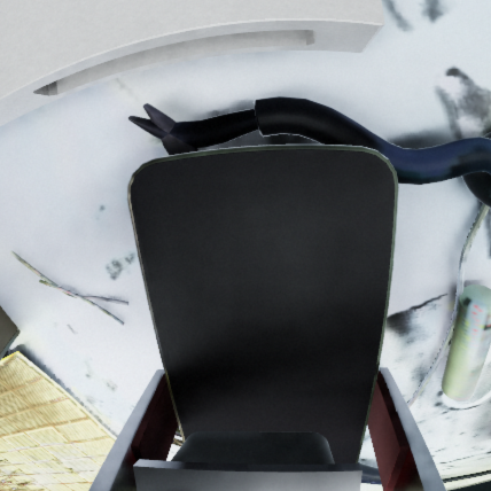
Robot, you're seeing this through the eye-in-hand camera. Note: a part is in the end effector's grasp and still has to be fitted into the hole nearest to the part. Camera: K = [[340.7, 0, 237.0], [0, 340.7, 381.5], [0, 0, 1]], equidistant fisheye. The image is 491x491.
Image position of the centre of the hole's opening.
[163, 53]
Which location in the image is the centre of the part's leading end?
[257, 146]
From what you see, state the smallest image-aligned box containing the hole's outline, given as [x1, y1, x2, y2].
[30, 30, 318, 96]
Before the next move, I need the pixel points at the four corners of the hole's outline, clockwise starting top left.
[30, 92], [318, 30], [313, 45], [52, 96]
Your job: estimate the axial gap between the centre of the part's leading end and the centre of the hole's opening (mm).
31.4 mm
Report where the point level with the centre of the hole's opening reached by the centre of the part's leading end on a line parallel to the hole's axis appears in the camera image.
[248, 49]
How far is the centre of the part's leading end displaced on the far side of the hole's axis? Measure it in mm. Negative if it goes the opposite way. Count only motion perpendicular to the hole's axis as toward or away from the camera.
3.6
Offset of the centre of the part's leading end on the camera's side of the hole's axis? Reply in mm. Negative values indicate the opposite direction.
-3.6
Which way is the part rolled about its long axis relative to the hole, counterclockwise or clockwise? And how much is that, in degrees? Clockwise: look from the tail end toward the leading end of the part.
clockwise, 1°
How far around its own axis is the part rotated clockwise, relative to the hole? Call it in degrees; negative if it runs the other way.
1
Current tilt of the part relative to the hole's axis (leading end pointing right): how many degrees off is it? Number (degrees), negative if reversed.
0
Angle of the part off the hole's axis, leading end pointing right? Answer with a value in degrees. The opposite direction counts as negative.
0
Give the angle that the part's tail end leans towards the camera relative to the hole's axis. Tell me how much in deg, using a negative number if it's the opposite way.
-3
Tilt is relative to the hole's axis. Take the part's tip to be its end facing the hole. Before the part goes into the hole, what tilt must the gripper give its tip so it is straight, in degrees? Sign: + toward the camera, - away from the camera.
-3°
